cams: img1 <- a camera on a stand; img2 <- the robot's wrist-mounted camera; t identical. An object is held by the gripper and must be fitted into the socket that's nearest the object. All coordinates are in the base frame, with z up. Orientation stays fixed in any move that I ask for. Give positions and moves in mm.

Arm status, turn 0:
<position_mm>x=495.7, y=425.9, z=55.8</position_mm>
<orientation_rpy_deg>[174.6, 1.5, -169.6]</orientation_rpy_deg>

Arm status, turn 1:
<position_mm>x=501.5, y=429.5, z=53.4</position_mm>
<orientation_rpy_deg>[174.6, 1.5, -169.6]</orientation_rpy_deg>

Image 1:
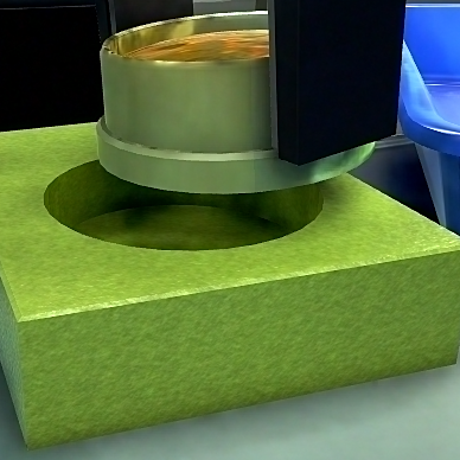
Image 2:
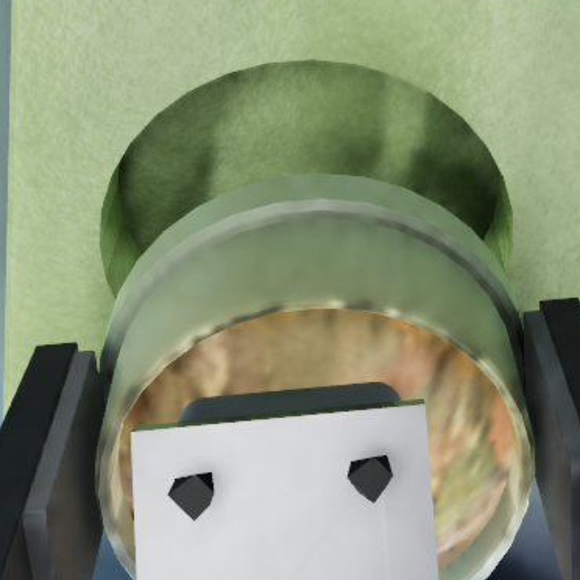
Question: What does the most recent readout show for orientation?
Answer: [174.6, 1.5, -169.6]

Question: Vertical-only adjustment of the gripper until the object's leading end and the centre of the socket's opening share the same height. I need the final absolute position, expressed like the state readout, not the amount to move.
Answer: x=501.5, y=429.5, z=43.8

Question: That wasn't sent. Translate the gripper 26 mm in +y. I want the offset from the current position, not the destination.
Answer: x=0.0, y=26.0, z=0.0
